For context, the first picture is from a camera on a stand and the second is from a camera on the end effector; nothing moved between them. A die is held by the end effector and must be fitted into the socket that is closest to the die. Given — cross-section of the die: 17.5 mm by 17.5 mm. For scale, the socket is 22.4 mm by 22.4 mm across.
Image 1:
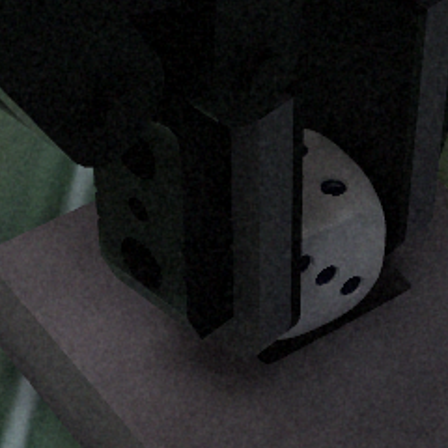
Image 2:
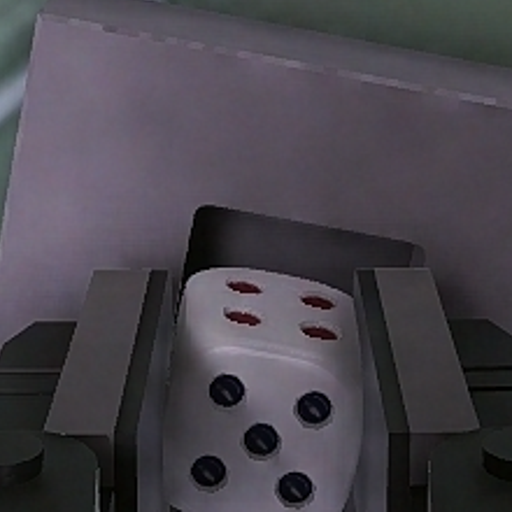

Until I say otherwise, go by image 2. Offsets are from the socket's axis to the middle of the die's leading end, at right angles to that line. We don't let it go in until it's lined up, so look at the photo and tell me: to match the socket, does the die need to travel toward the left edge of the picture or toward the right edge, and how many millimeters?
Toward the right edge, 2.6 mm

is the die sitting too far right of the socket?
no

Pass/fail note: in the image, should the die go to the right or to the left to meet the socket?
To the right

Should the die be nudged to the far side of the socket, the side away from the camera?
No

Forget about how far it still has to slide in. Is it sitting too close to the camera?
No

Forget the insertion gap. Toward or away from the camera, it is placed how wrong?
Too far away from the camera

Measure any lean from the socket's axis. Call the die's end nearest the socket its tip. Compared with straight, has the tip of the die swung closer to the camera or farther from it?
closer
